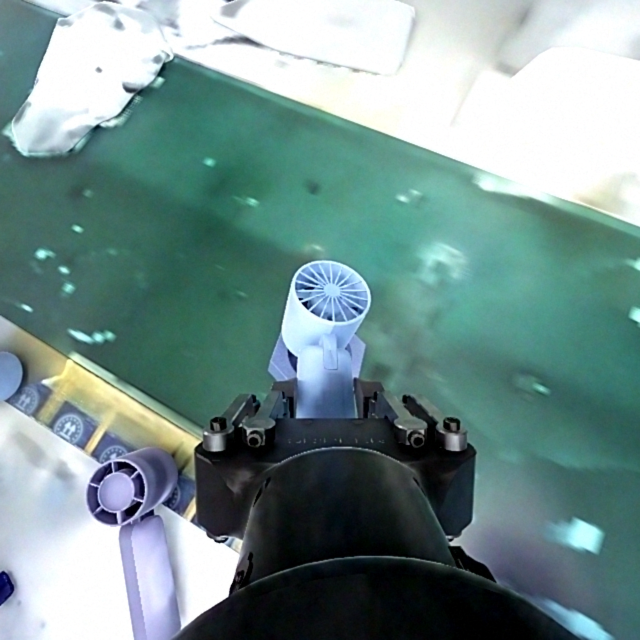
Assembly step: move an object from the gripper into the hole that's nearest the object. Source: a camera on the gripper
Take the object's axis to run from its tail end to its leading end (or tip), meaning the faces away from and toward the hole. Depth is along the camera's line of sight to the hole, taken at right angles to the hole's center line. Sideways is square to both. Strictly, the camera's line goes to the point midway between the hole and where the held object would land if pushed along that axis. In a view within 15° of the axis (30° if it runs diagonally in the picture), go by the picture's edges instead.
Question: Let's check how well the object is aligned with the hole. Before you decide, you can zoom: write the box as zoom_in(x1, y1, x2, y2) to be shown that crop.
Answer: zoom_in(220, 250, 400, 430)
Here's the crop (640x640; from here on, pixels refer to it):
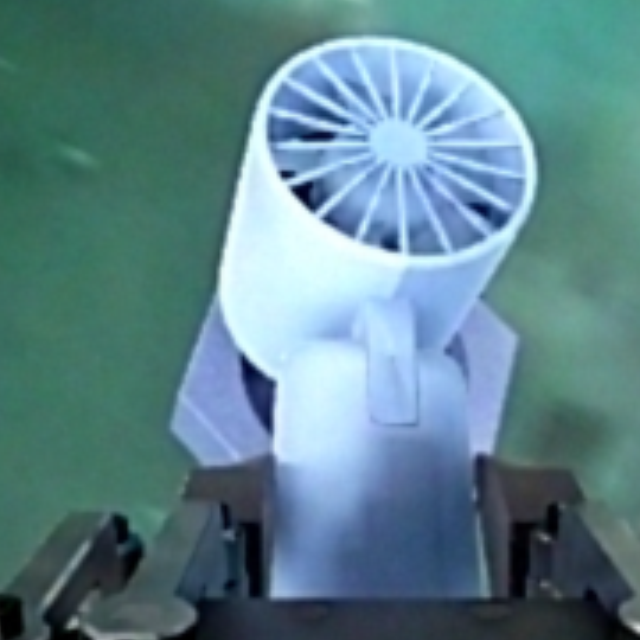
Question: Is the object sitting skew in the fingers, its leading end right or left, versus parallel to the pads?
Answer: Left
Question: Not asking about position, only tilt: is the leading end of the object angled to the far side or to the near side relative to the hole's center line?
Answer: Near side
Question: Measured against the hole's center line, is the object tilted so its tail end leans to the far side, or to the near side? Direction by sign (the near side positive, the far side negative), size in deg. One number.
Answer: -8
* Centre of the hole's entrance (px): (356, 364)
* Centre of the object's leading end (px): (336, 299)
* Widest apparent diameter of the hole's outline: 234 px
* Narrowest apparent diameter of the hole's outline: 212 px
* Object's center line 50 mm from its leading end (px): (392, 160)
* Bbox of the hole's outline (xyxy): [240, 258, 468, 478]
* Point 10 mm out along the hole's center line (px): (365, 349)
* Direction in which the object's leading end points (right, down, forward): [-0.23, 0.56, 0.80]
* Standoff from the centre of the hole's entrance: 3.2 cm
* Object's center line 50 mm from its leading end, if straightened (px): (387, 191)
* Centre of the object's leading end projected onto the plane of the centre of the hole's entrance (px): (311, 352)
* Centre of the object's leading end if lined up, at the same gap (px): (385, 312)
